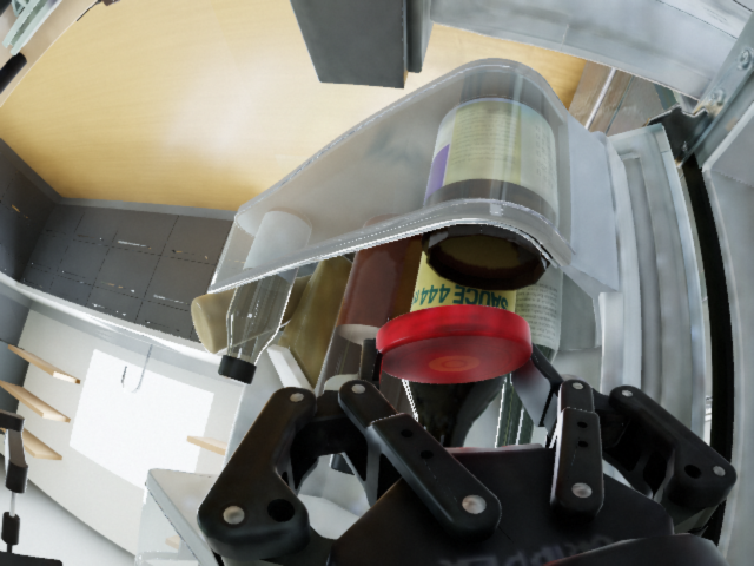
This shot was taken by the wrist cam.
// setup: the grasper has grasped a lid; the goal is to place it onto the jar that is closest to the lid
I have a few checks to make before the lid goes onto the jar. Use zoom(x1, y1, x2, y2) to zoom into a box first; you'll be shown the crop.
zoom(320, 110, 650, 440)
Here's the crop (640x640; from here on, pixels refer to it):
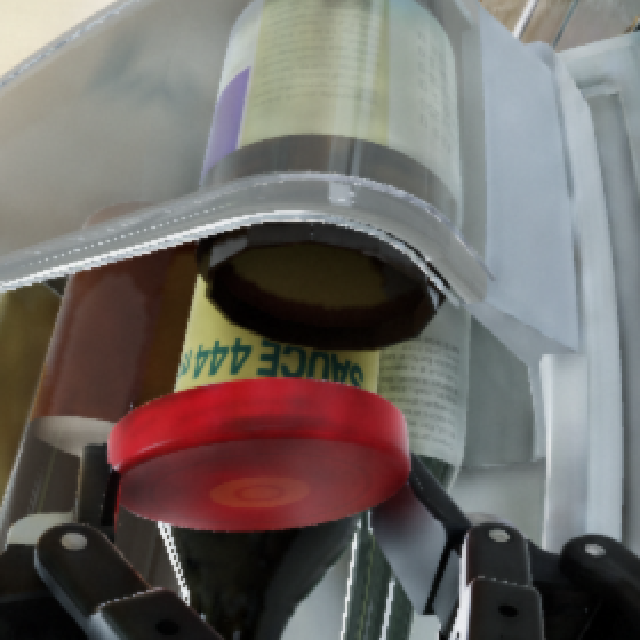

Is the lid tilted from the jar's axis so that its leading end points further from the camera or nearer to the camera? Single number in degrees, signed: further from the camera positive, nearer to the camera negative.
6

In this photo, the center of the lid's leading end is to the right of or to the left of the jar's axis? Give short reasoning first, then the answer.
Leading end at [257, 444], jar at [318, 305]
Gap along the axis ≈ 38.9 mm
Pushed straight on, it lands at [281, 284]
Its miss has a component of 39.9 px to the left
Scale that way ≈ 4.18 px/mm
Offset = 39.9 / 4.18 = 9.5 mm
=> Left

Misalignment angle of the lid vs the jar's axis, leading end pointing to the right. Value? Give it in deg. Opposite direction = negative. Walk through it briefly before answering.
Leading end at [257, 444]
10 mm back along its center line: [259, 488]
If it were straight, that would be at [250, 489]
The difference has a component of 9.5 px to the right
At about 4.75 px/mm, that's 9.5 / 4.75 = 2.0 mm
Its tail end leans asin(2.0 / 10) = 12° that way, so its leading end points to the left
=> -12

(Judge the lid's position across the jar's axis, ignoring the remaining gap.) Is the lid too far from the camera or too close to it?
Too close to the camera, by 8.5 mm.

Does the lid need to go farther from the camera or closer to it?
Farther from the camera, by 8.5 mm.

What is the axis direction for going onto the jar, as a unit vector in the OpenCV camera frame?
[0.21, -0.91, 0.36]

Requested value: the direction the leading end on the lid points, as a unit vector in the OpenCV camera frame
[0.03, -0.86, 0.50]

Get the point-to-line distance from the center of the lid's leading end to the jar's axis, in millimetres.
12.8 mm
